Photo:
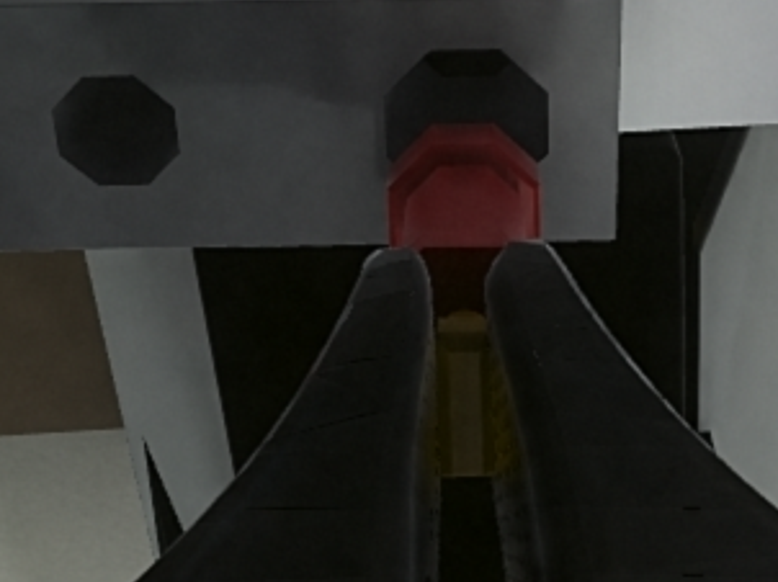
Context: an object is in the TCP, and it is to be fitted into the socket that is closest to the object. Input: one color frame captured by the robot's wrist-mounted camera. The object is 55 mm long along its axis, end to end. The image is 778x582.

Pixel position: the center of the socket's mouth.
[466, 125]

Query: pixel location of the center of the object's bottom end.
[464, 190]

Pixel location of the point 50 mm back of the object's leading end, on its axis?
[465, 386]

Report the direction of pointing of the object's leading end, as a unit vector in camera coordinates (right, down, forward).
[-0.02, -0.25, 0.97]

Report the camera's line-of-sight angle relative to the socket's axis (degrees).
26°

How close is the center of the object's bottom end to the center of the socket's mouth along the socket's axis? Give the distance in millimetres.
3.4 mm

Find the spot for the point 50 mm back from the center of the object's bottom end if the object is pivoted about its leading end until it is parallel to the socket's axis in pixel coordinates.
[460, 452]

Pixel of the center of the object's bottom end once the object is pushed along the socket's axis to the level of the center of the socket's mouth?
[464, 177]

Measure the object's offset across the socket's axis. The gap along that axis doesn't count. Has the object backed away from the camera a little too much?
Yes

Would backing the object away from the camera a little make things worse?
Yes

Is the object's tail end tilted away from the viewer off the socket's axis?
No

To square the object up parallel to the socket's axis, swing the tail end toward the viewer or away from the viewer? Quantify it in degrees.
Away, 8°
